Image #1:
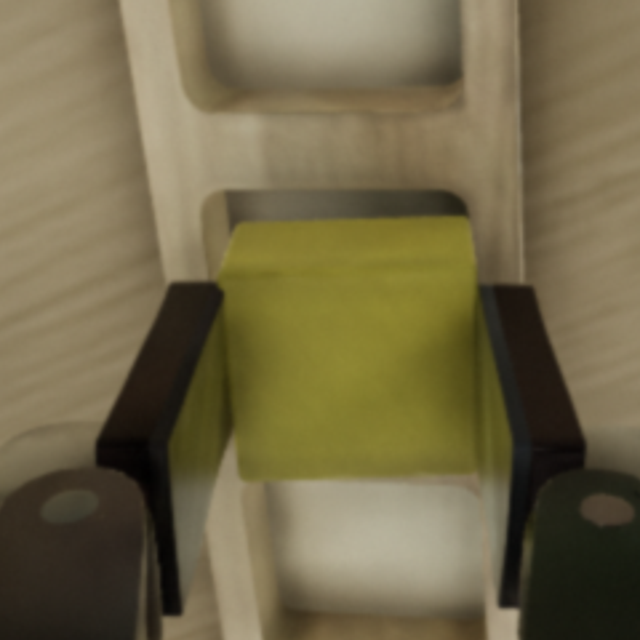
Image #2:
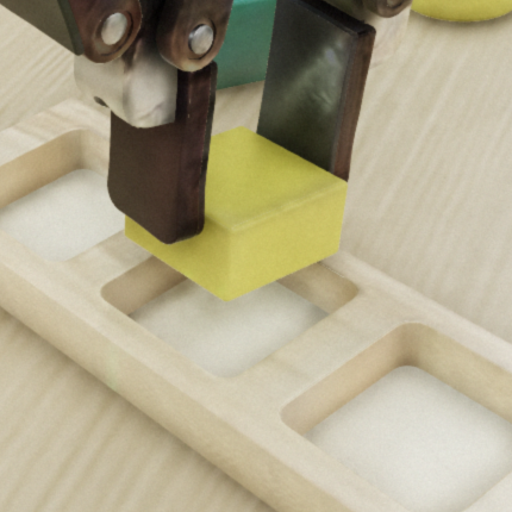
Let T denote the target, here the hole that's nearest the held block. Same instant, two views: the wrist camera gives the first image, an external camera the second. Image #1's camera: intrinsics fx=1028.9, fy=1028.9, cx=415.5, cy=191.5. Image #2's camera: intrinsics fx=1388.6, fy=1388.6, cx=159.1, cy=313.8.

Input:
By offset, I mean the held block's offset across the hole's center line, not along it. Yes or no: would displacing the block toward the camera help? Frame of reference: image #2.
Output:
Yes
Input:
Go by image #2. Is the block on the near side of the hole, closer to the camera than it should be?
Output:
No
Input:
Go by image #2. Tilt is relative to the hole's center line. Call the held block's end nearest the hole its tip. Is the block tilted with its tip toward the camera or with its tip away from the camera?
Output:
It's tilted 6° with its tip toward the camera.
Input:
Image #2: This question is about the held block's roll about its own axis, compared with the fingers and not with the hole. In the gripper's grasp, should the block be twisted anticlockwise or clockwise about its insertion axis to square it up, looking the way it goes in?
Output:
Clockwise
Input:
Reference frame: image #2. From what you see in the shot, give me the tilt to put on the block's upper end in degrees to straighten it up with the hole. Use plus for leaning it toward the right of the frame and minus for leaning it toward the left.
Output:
-5°
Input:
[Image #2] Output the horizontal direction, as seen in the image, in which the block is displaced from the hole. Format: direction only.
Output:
right
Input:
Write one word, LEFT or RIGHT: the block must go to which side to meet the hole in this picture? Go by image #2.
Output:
LEFT
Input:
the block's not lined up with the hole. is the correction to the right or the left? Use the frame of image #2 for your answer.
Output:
to the left
